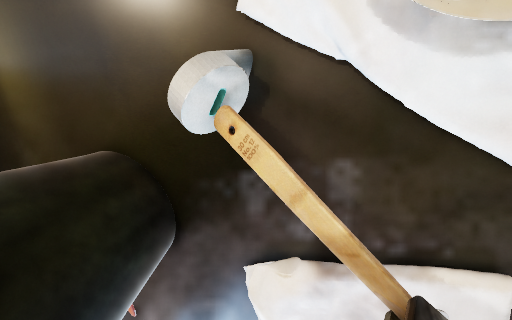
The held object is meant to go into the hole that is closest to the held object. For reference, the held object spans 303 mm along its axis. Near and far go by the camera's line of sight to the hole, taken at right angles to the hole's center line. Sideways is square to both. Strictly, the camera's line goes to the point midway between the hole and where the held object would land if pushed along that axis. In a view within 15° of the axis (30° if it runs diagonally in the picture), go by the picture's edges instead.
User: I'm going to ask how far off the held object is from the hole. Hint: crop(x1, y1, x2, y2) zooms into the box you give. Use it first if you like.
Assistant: crop(180, 70, 320, 210)
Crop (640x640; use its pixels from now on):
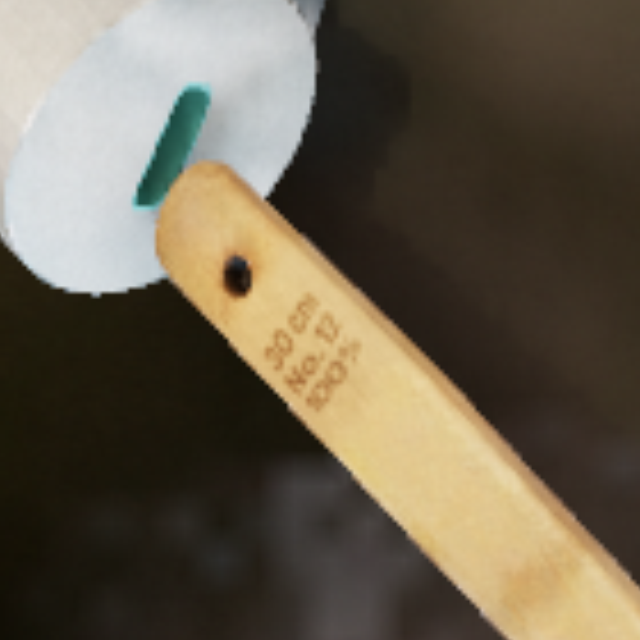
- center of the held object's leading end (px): [178, 199]
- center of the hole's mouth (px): [173, 148]
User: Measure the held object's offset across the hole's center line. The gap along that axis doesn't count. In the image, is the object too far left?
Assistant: Yes
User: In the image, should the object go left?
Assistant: No
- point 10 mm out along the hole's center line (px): [209, 184]
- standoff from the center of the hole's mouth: 2.1 mm
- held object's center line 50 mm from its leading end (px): [367, 395]
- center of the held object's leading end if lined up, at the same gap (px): [180, 156]
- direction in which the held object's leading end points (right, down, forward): [-0.64, -0.67, 0.37]
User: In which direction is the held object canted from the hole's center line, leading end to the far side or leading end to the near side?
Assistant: near side
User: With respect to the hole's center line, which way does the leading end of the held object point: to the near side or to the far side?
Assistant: near side
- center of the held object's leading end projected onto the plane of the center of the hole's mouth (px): [171, 191]
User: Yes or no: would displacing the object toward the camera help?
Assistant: Yes
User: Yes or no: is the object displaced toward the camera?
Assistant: No
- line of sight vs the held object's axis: 56°
